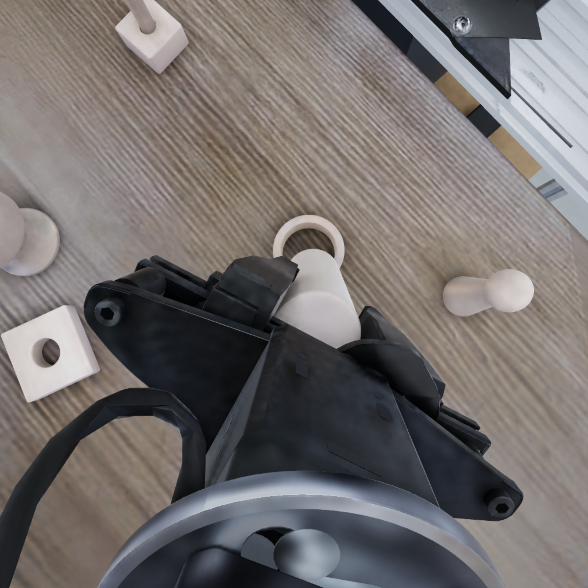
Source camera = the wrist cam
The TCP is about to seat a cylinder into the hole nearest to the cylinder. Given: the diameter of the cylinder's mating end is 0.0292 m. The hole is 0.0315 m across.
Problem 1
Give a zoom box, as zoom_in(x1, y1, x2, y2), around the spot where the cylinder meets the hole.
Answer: zoom_in(190, 130, 420, 360)
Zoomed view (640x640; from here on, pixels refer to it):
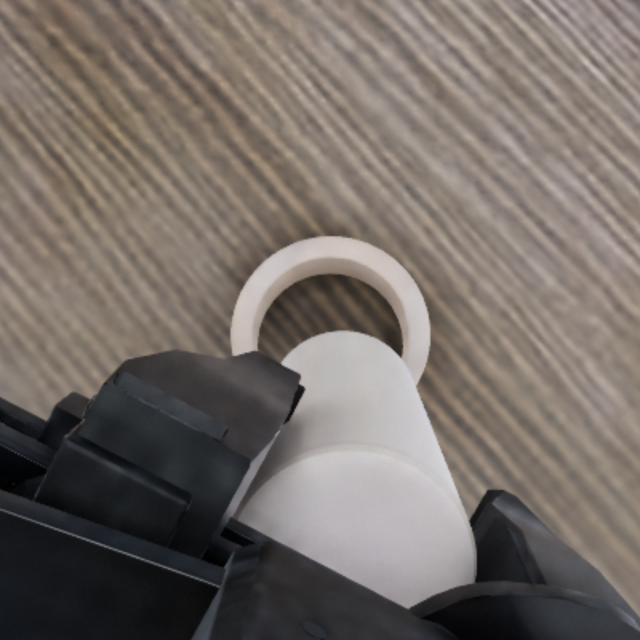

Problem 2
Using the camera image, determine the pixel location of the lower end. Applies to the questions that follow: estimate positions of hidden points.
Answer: (342, 404)

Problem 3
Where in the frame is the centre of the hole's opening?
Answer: (330, 333)

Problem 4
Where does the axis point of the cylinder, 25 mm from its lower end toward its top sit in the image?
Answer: (344, 434)

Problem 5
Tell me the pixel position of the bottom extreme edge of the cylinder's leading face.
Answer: (342, 475)

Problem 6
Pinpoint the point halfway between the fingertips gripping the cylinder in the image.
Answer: (345, 517)

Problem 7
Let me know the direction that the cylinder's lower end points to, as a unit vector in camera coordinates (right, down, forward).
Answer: [0.04, -0.26, 0.97]

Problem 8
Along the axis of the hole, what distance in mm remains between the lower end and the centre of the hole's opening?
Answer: Can't tell exactly when looking along the axis: roughly 0 to 22 mm. A side view would help.

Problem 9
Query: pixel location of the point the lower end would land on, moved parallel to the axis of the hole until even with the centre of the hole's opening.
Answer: (342, 407)

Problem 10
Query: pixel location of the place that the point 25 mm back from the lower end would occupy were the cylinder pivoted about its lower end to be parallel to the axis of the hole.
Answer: (344, 388)

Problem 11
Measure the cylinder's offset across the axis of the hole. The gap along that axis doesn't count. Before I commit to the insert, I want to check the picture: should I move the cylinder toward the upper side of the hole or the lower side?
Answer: Move it toward the upper side in the picture.

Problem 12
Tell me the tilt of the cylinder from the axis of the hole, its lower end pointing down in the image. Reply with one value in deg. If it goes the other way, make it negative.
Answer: -18
